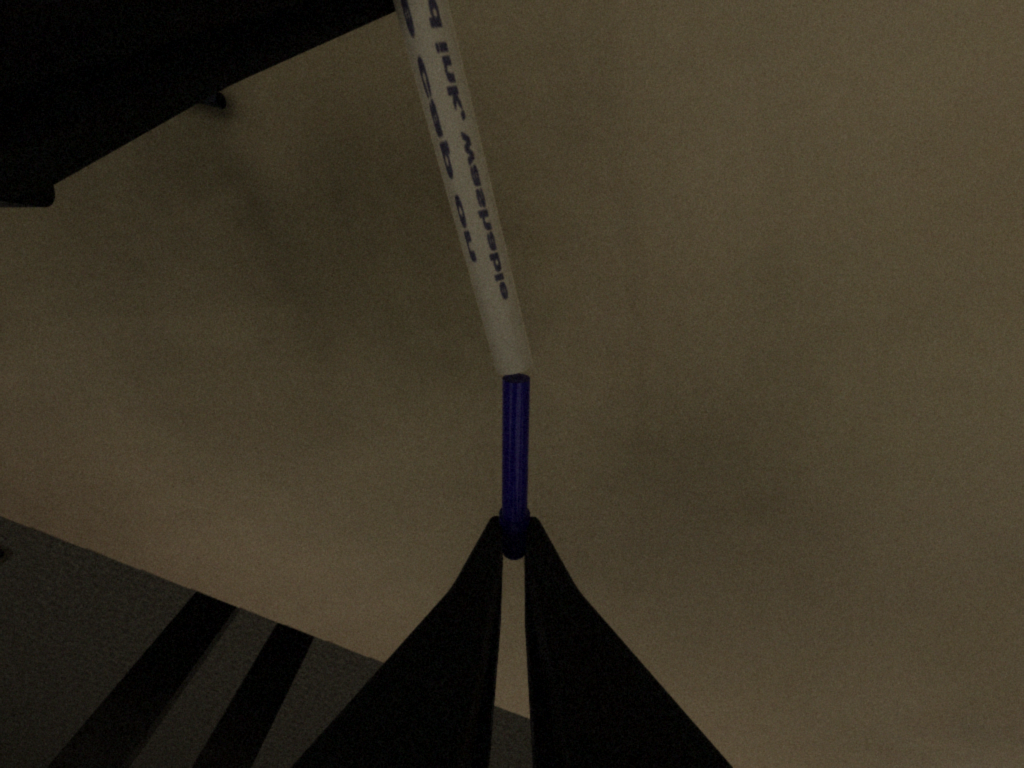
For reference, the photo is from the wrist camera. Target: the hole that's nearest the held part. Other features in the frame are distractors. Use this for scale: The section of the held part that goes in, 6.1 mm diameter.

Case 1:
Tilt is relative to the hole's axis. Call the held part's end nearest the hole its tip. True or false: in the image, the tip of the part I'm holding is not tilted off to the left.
True

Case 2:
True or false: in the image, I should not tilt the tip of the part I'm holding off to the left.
False

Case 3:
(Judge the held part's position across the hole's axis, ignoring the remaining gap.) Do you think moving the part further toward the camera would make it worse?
Yes

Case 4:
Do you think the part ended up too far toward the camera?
Yes
